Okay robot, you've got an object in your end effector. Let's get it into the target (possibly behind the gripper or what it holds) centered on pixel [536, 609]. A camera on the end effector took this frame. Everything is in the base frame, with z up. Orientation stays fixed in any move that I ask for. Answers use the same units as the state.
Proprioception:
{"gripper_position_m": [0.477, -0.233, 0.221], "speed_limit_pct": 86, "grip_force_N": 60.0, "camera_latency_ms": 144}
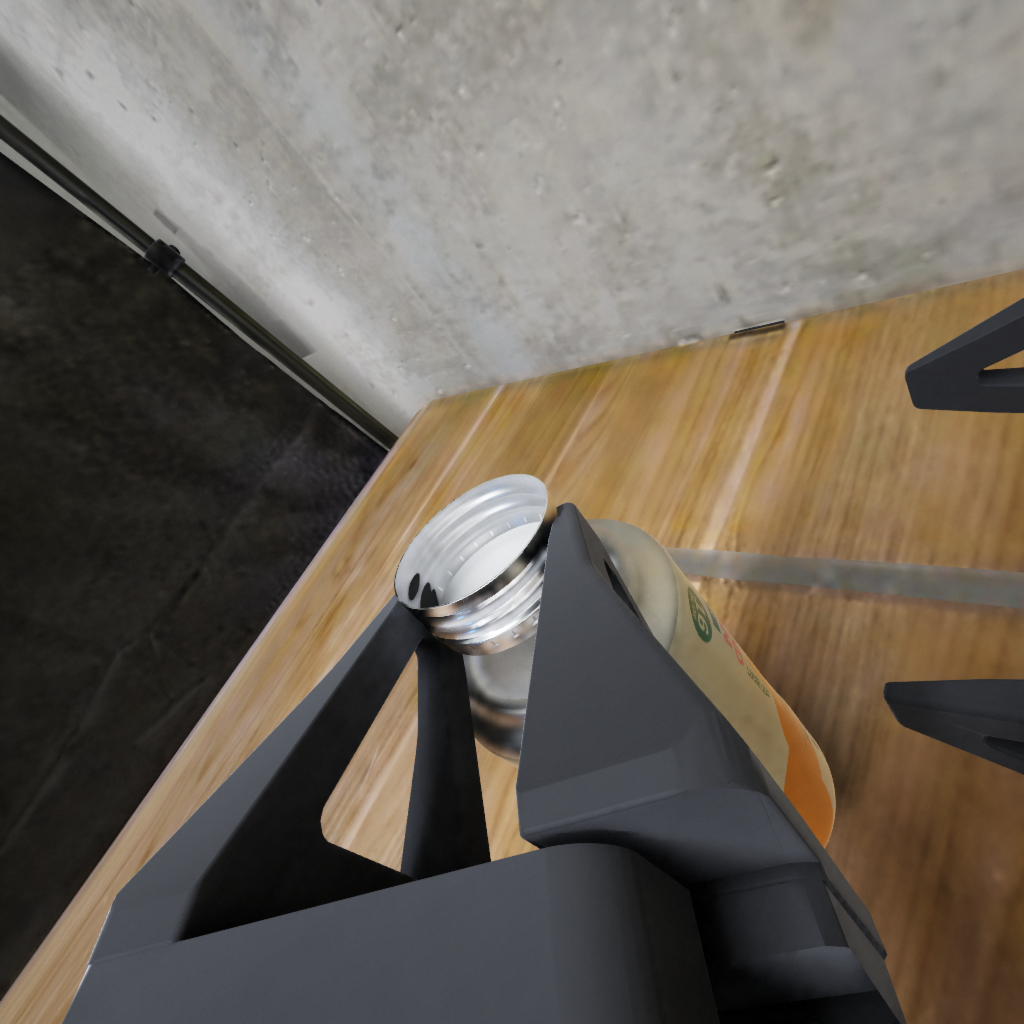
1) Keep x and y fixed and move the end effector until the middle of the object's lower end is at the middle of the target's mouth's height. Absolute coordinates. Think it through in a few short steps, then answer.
Now at [0.477, -0.233, 0.221]
Move by [0.000, 0.000, -0.014]
x: 0.477 + 0.000 = 0.477
y: -0.233 + 0.000 = -0.233
z: 0.221 - 0.014 = 0.207
=> [0.477, -0.233, 0.207]
